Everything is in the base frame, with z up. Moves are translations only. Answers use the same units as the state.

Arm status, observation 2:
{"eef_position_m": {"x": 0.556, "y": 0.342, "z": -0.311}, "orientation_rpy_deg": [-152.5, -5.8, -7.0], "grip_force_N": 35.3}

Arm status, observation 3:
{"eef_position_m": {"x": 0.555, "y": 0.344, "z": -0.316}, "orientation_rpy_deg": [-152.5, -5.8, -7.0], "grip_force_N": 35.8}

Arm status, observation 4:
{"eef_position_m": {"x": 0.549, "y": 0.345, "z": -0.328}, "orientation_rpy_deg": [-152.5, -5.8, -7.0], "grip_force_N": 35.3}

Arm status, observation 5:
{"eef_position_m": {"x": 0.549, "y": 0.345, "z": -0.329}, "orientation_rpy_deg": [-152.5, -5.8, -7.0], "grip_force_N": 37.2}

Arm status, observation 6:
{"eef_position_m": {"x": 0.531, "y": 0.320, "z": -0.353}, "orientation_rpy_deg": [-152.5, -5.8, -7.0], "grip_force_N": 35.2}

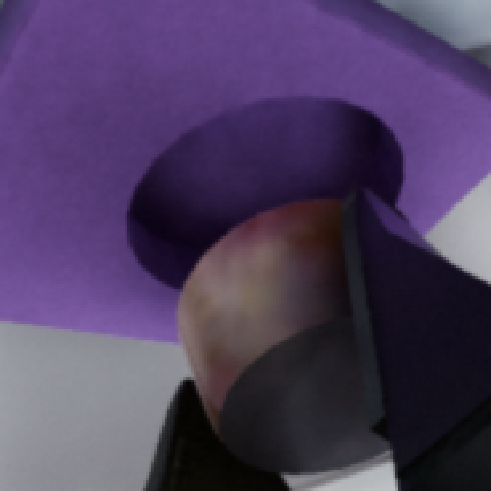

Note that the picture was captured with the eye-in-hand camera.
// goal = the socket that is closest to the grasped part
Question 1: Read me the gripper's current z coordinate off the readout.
-0.353
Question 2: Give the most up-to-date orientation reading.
[-152.5, -5.8, -7.0]
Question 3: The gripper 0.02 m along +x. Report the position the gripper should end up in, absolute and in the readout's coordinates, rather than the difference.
{"x": 0.551, "y": 0.320, "z": -0.353}
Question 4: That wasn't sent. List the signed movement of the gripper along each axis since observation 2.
{"x": -0.025, "y": -0.022, "z": -0.042}
